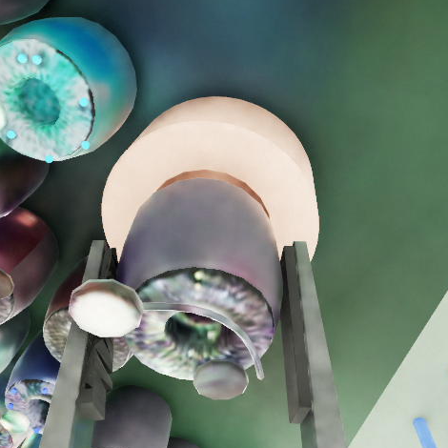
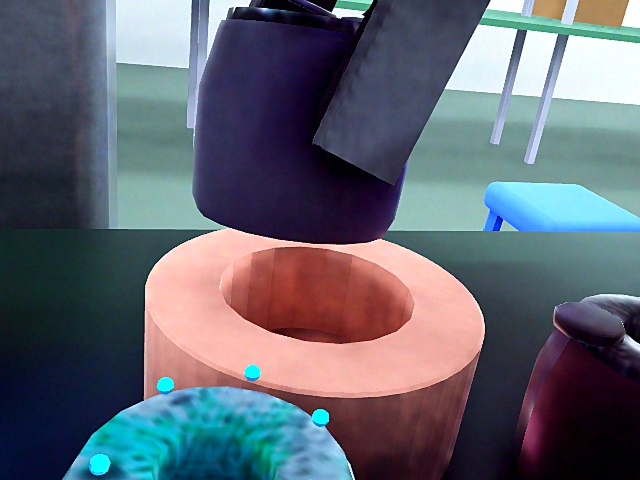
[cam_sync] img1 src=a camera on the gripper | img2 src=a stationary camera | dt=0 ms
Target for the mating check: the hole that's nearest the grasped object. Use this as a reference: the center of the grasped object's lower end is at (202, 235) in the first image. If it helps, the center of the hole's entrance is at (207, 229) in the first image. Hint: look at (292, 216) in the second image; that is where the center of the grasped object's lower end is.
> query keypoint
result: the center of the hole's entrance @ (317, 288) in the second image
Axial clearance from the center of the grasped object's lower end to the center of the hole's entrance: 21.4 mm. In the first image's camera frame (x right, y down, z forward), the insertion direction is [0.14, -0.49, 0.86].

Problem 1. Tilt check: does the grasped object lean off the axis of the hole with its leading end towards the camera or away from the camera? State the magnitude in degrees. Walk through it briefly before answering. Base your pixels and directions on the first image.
If it were straight, the grasped object would be seen about 31° from end-on
It's seen about 35° from end-on
Its back end leans 35 - 31 = 4° away from the camera, so its leading end points towards the camera
=> 4° towards
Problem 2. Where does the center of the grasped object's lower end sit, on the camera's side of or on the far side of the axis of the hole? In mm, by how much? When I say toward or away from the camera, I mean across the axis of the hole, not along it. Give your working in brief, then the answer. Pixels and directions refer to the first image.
The first image: leading end at (202, 235), hole at (207, 229)
The second image: leading end at (292, 216), hole at (317, 288)
Let g be the gap along the axis, d the offset away from the first image's camera, and s the offset to the right in the first image
s ≈ -1.1 mm
In the first image it looks 2.7 mm out along the axis: 0.51 g + 0.86 d + 0.01 s = 2.7
In the second image it looks 17.0 mm out along the axis: 0.88 g + 0.14 d + 0.45 s = 17.0
Solving: g = 21.4 mm, d = -9.5 mm
=> 9.5 mm to the camera's side
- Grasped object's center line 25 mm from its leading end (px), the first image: (199, 281)
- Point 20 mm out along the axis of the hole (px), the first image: (199, 255)
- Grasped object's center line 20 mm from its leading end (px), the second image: (303, 137)
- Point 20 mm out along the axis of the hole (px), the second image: (327, 220)
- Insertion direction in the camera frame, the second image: [-0.12, 0.91, 0.40]
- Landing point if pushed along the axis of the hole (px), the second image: (284, 290)
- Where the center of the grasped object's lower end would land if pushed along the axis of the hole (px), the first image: (210, 209)
